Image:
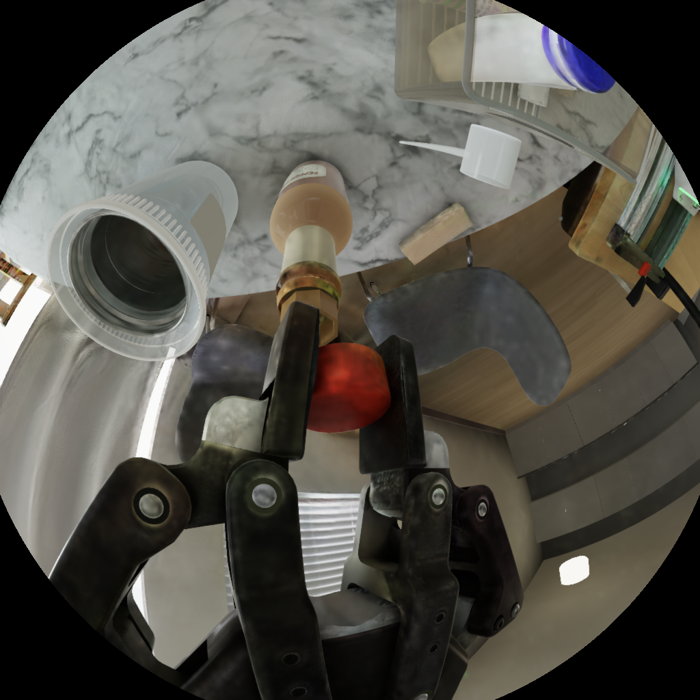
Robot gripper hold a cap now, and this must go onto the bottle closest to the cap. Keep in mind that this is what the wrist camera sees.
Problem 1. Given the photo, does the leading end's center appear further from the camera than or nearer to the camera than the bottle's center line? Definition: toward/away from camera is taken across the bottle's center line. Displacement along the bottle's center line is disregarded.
nearer

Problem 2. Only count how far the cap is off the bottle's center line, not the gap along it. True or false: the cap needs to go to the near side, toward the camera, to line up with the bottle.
False

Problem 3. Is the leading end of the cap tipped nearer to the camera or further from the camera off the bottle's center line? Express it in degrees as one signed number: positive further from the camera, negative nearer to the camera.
+7

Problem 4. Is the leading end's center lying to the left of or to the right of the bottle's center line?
right

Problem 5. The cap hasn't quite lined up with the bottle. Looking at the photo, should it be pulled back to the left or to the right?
It should be pulled back to the left.

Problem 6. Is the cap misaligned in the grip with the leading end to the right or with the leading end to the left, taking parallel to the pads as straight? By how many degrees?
left, 2 degrees
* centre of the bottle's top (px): (309, 330)
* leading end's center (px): (338, 373)
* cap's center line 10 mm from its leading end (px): (342, 402)
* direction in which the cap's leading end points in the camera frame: [-0.14, -0.70, 0.70]
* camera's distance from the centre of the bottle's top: 9.1 cm
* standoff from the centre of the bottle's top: 21 mm
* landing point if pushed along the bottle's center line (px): (333, 318)
